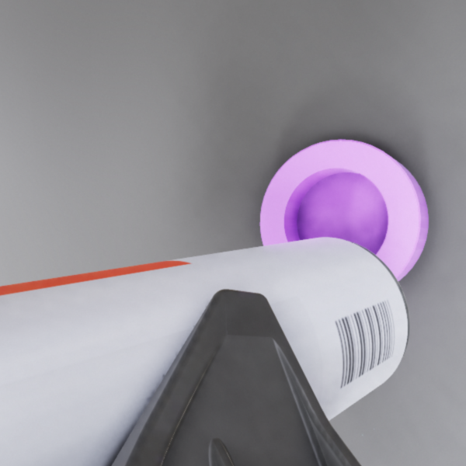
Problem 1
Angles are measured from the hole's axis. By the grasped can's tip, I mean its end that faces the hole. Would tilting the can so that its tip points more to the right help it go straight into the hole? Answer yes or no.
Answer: no
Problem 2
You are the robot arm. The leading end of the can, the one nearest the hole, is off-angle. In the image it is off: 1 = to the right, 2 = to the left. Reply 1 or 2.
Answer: 1
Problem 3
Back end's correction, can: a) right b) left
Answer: a
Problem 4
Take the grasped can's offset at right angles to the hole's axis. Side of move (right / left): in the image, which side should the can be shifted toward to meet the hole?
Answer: Left
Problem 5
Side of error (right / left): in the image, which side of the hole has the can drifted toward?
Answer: Right
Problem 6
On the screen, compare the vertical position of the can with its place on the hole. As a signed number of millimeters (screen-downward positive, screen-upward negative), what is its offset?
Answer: +34 mm
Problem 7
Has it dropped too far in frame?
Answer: Yes
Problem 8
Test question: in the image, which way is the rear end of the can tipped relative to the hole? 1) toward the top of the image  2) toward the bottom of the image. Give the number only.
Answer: 2
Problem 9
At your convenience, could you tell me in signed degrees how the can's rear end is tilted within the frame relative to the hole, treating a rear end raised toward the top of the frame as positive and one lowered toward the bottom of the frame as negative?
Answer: -4°
